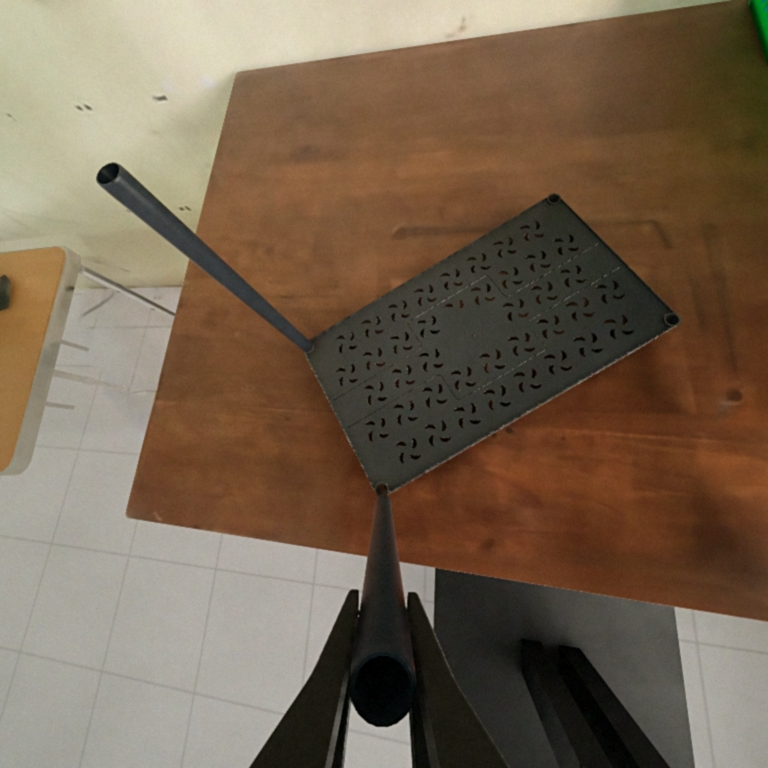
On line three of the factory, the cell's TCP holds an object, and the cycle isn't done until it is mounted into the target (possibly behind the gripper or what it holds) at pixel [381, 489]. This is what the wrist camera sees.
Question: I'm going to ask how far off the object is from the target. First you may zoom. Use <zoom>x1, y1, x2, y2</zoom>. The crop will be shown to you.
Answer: <zoom>330, 440, 430, 540</zoom>
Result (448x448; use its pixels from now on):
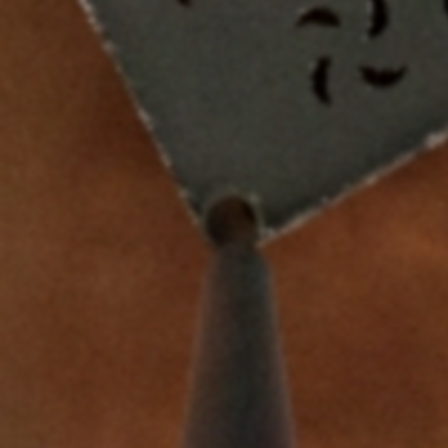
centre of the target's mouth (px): (230, 222)
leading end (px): (237, 267)
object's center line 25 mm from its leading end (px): (237, 284)
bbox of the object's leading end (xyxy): [212, 240, 262, 293]
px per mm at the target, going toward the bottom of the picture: 4.2
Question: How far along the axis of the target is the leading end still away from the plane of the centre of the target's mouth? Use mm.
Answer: Can't tell exactly when looking along the axis: about 0 to 24 mm. A look from the side would settle it.
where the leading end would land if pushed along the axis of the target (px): (239, 265)
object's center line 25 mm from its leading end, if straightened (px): (220, 281)
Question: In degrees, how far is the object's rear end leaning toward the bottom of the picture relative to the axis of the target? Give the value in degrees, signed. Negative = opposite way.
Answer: +1.4
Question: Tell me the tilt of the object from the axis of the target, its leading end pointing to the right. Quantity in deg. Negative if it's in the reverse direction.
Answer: -9.4
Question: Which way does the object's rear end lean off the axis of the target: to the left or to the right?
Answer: right
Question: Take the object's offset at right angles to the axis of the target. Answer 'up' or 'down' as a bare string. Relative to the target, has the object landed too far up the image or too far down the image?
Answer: down
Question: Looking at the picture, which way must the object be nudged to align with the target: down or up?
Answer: Up
